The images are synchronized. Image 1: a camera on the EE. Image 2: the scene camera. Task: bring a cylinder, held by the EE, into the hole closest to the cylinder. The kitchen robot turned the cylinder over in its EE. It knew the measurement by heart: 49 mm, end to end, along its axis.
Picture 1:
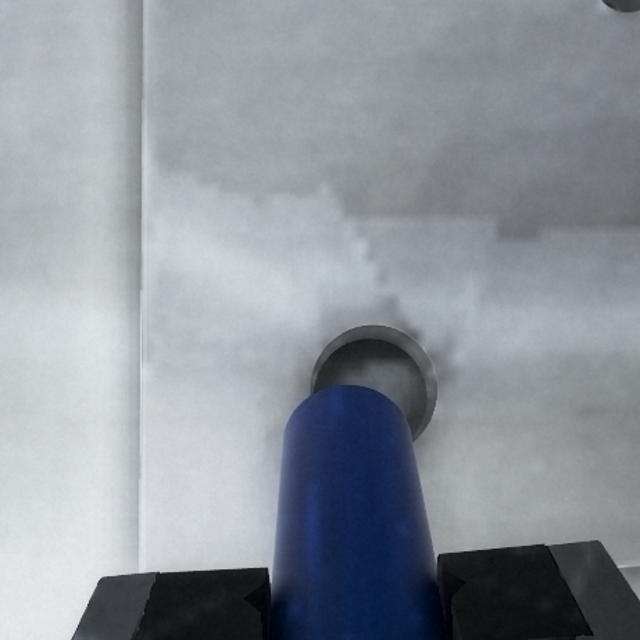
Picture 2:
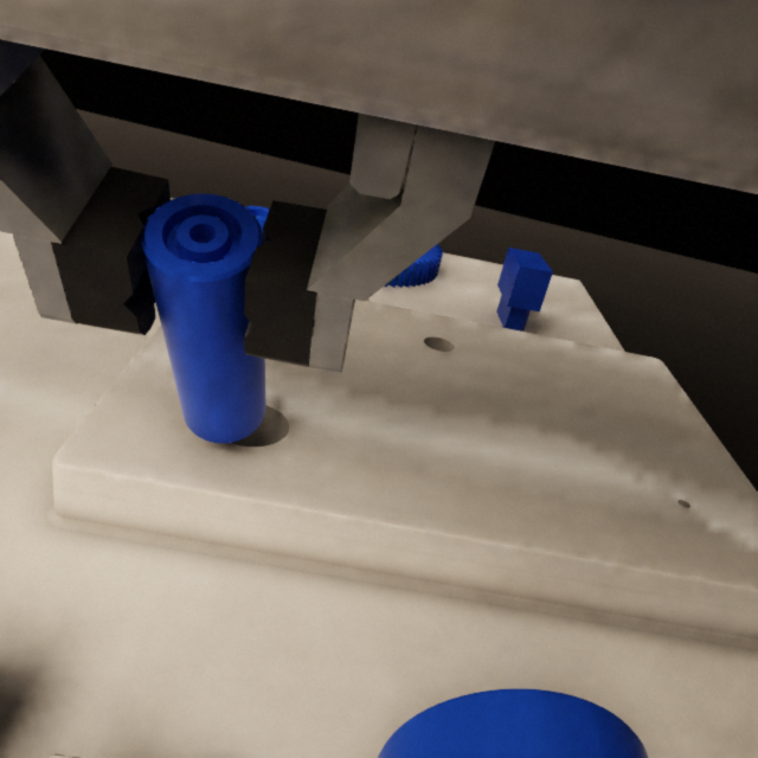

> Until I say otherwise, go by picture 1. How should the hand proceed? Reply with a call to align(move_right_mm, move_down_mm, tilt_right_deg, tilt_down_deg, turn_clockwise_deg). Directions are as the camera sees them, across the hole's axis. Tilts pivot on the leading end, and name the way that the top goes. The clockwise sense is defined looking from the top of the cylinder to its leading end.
align(3.7, -7.2, -1, -30, 0)
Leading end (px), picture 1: (347, 443)
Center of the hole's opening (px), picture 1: (373, 388)
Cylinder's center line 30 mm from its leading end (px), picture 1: (356, 602)
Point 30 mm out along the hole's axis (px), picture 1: (385, 365)
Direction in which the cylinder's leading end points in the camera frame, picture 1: [-0.03, -0.18, 0.98]
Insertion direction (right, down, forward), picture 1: [-0.01, 0.33, 0.94]
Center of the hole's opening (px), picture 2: (249, 422)
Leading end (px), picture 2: (224, 407)
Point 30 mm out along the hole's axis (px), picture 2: (265, 292)
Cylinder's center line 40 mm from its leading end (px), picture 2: (208, 276)
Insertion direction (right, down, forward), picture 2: [-0.19, 0.86, 0.47]
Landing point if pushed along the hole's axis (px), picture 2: (221, 437)
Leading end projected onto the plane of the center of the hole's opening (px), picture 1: (346, 444)
